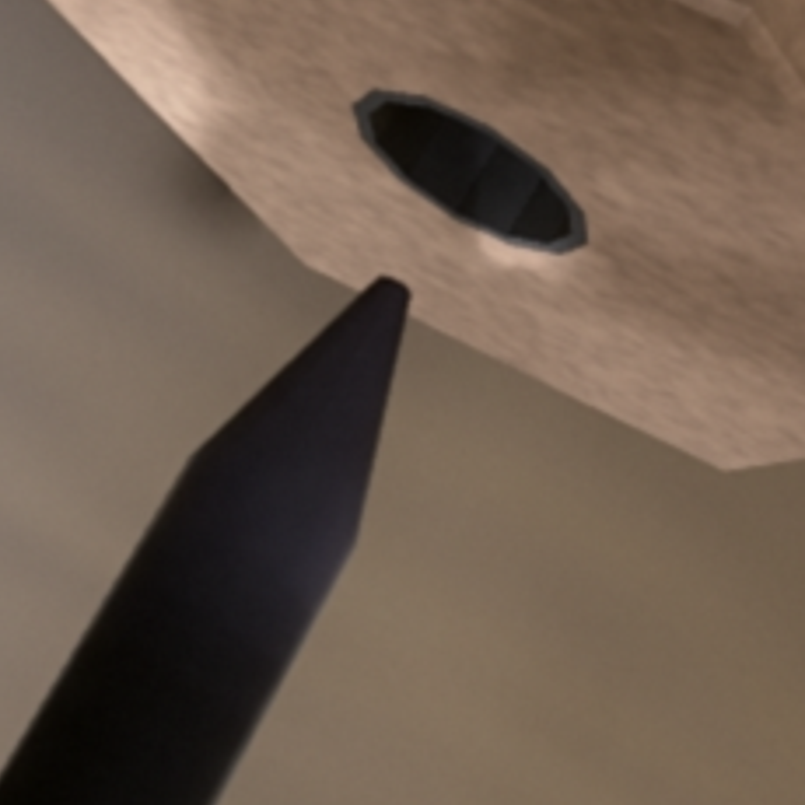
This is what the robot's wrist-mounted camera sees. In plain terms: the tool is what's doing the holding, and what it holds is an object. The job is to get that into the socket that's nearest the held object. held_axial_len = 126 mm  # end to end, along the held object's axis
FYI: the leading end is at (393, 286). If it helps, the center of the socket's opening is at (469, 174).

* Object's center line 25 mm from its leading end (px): (146, 722)
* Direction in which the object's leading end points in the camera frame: [0.49, -0.84, 0.23]
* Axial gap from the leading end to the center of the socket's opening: 5.8 mm
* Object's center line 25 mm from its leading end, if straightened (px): (118, 719)
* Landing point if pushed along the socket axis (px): (456, 188)

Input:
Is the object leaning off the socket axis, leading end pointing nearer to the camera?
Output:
No

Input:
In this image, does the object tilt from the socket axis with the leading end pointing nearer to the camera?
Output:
No

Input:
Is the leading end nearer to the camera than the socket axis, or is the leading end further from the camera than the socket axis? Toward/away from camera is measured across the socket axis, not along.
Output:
Further

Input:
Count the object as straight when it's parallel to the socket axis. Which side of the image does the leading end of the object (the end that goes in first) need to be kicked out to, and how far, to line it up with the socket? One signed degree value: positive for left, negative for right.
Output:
-3°

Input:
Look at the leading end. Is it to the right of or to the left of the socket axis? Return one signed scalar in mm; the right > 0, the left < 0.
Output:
-0.1

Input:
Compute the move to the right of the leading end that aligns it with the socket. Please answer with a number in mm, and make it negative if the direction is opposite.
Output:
0.1
